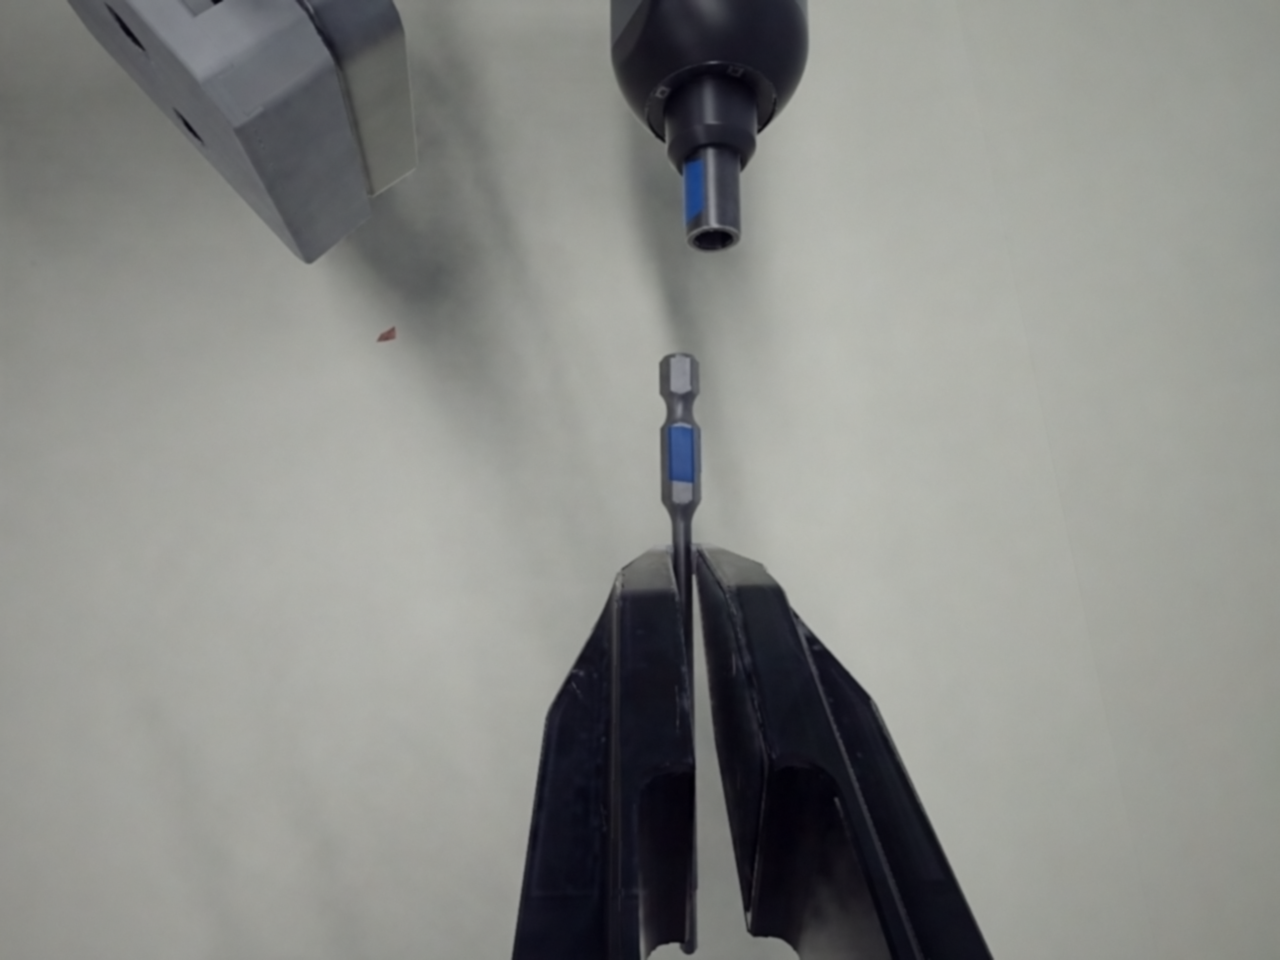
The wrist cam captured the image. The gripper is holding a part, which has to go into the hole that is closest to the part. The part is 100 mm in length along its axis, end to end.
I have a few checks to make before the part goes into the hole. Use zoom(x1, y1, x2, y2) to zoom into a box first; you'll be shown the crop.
zoom(520, 160, 880, 520)
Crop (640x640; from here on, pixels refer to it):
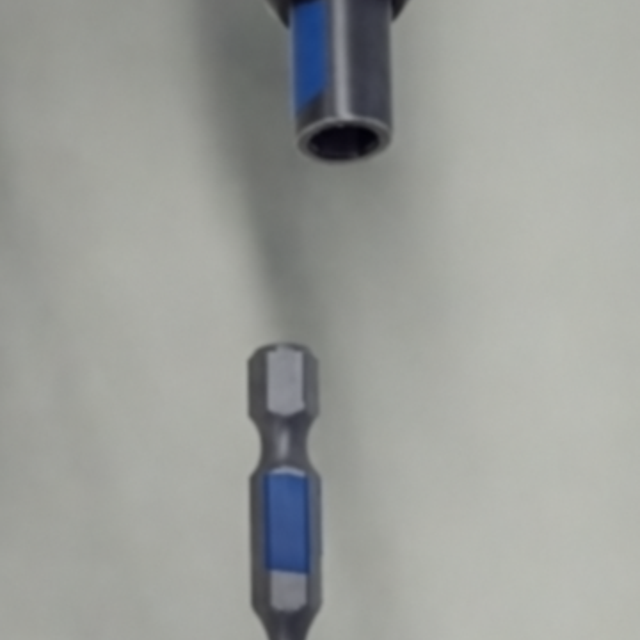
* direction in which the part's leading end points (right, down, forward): [-0.01, -1.00, 0.06]
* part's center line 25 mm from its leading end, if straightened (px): (286, 601)
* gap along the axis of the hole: 21.7 mm

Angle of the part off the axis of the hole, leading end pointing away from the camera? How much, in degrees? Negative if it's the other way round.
-2

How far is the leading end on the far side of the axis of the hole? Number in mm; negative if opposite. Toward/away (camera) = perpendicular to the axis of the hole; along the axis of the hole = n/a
-1.7

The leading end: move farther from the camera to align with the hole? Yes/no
yes
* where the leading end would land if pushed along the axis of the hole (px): (279, 138)
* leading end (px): (282, 349)
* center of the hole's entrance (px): (343, 143)
